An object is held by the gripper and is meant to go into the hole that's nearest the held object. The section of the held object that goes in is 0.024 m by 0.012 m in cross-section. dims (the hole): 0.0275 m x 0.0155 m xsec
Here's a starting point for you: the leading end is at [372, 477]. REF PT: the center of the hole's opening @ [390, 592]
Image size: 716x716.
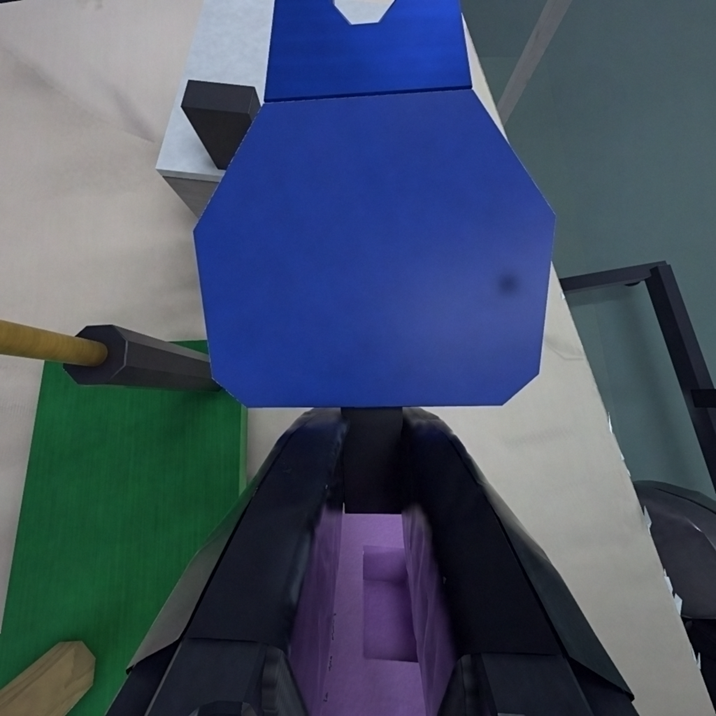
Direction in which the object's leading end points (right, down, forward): [0.03, 0.98, 0.18]
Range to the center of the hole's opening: 9.5 cm
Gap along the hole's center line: 34 mm
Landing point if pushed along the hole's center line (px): [363, 586]

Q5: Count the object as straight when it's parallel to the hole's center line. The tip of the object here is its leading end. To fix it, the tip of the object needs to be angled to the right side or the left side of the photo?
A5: It needs to be angled to the left side.

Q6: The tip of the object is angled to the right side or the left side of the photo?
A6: It is angled to the right side.

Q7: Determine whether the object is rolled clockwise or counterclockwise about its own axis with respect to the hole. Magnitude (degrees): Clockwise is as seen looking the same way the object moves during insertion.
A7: 1° clockwise

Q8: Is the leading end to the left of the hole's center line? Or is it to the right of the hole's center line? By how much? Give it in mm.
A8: 8 mm left

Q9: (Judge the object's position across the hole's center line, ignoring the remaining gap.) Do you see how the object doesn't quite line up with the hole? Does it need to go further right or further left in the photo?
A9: It needs to go further right.
